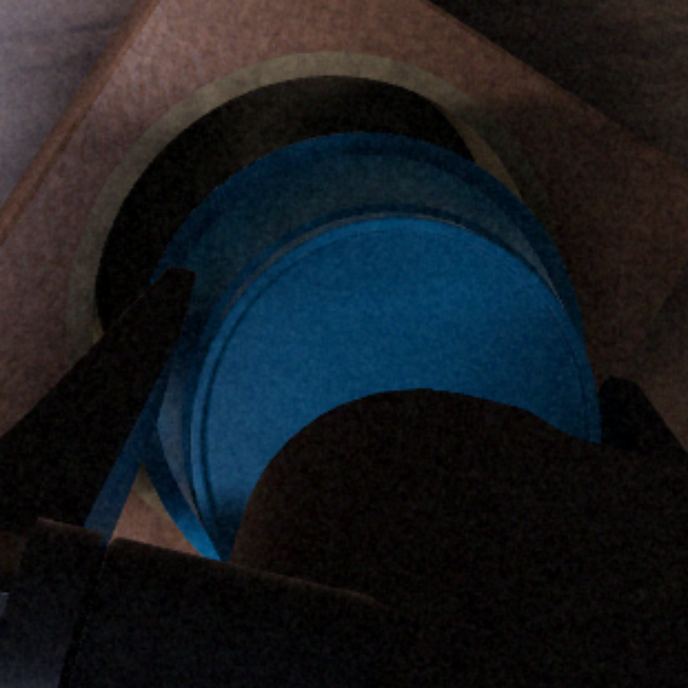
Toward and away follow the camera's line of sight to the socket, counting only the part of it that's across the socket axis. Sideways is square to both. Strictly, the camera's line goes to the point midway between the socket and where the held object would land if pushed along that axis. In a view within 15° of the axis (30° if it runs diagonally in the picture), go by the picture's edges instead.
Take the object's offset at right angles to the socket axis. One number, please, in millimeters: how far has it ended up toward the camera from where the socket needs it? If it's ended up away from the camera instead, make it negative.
-8.9 mm
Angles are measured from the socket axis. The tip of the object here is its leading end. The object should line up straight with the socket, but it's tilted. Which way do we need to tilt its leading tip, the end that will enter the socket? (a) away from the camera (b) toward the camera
b
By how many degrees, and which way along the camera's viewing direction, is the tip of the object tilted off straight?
11° away from the camera
